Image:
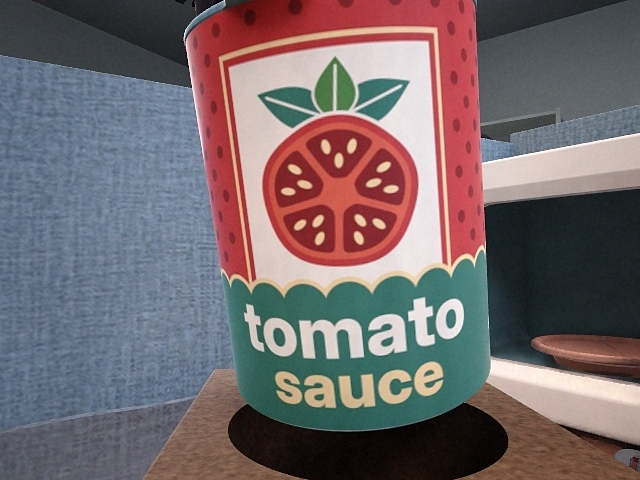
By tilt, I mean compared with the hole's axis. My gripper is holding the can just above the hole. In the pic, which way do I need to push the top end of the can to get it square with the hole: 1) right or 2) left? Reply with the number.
1

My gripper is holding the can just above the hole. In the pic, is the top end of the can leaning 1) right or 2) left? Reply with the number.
2

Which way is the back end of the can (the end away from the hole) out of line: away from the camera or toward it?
Toward it

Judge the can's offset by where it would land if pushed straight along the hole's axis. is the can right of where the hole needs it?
no

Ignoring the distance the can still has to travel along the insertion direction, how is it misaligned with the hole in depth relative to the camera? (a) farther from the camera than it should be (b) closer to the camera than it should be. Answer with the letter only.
a

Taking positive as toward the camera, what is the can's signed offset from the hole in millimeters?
-7 mm
